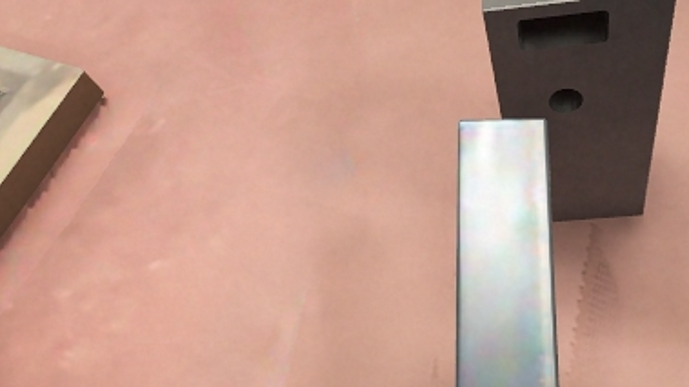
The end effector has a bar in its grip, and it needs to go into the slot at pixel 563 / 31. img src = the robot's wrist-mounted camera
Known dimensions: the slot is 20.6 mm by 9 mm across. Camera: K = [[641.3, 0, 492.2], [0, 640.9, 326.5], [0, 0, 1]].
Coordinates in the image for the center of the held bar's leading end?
[502, 127]
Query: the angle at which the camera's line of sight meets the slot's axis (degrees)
43
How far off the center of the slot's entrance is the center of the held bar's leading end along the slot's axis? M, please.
0.0233 m
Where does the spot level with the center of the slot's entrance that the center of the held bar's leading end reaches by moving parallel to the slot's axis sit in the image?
[501, 48]
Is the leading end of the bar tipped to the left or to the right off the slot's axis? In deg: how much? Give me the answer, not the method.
0°
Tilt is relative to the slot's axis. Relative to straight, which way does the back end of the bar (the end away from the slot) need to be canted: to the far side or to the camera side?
Camera side
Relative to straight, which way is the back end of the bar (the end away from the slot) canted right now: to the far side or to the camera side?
Far side
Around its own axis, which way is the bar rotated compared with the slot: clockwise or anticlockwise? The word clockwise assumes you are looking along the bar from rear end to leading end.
clockwise
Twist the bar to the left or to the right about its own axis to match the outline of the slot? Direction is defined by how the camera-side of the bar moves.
left
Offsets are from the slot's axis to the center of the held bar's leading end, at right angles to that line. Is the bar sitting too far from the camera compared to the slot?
Yes
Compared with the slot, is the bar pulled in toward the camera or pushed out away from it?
Pushed out
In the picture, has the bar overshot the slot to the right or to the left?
It has overshot to the left.
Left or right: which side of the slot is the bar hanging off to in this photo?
left
